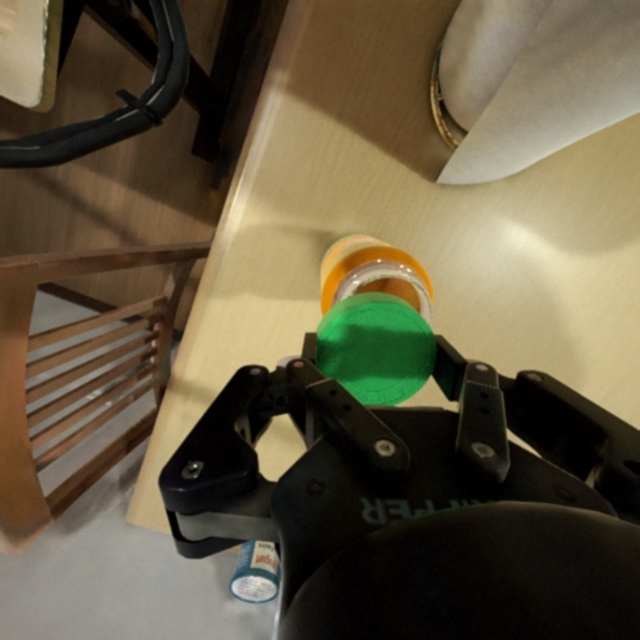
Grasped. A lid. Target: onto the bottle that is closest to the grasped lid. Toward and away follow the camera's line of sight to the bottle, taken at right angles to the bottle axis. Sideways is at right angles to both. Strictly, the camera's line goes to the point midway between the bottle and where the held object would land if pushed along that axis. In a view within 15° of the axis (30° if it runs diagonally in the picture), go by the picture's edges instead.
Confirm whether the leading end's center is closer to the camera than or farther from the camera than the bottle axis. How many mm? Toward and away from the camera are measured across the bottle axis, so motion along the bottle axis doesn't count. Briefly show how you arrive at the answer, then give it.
Leading end at (369, 346), bottle at (386, 320)
Gap along the axis ≈ 14.5 mm
Pushed straight on, it lands at (365, 336)
Its miss has a component of 5.3 px farther from the camera
Scale that way ≈ 1.36 px/mm
Offset = 5.3 / 1.36 = 3.9 mm
Answer: farther, 3.9 mm
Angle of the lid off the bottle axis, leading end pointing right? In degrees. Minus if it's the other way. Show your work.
Leading end at (369, 346)
10 mm back along its center line: (372, 353)
If it were straight, that would be at (372, 353)
The difference has a component of 0.0 px left
At about 1.7 px/mm, that's 0.0 / 1.7 = 0.0 mm
Its rear end leans asin(0.0 / 10) = 0° that way
Answer: 0
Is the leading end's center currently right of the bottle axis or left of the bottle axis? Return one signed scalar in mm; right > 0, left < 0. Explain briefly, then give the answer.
Leading end at (369, 346), bottle at (386, 320)
Gap along the axis ≈ 14.5 mm
Pushed straight on, it lands at (365, 336)
Its miss has a component of 25.7 px left
Scale that way ≈ 1.51 px/mm
Offset = 25.7 / 1.51 = 17.0 mm
Answer: -17.0
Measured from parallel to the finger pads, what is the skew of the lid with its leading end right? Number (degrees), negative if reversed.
-1
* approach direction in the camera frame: [0.00, -0.35, 0.94]
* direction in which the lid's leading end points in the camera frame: [0.00, -0.37, 0.93]
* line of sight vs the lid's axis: 29 deg
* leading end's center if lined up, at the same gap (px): (392, 329)
